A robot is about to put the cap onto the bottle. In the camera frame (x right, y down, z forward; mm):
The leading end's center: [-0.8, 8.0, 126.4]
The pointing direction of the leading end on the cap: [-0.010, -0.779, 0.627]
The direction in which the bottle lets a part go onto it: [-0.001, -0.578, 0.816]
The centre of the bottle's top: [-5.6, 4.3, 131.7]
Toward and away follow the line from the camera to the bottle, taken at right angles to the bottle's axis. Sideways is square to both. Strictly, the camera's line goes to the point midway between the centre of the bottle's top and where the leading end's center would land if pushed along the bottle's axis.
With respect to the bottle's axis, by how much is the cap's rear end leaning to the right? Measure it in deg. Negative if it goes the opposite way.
+1
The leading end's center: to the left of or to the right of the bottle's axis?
Right
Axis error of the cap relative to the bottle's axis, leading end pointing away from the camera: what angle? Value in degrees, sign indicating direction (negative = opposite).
-16
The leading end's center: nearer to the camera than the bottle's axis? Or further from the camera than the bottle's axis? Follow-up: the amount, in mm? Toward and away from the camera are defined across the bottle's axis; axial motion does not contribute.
0.3 mm nearer
